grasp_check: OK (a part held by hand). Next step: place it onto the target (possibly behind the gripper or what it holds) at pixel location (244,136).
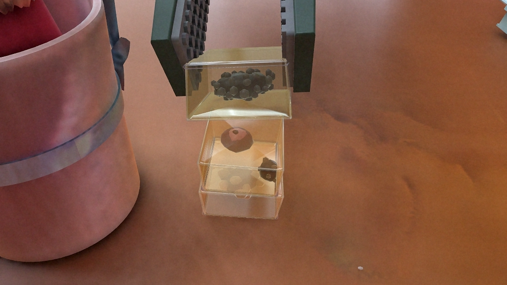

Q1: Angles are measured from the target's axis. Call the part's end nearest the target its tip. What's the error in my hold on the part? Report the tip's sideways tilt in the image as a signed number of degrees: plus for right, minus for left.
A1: 6°
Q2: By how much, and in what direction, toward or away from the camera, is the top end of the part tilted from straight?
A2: 21° away from the camera
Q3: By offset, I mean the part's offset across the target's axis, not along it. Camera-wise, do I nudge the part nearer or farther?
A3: farther
